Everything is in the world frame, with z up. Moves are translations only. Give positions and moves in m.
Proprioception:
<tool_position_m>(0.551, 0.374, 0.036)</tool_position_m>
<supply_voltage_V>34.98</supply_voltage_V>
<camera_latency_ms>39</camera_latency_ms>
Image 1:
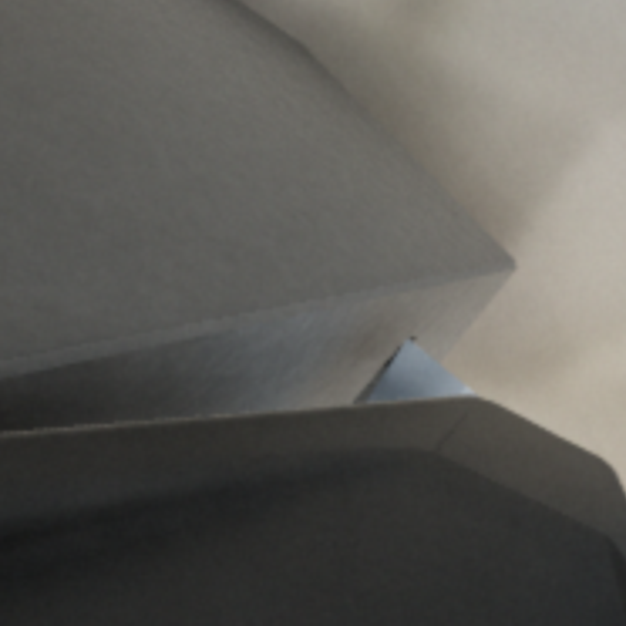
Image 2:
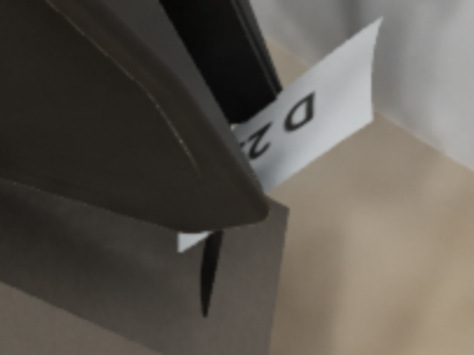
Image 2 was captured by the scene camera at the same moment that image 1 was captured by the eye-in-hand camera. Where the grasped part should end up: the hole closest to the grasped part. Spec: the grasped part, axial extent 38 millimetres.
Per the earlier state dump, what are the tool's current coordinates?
(0.551, 0.374, 0.036)
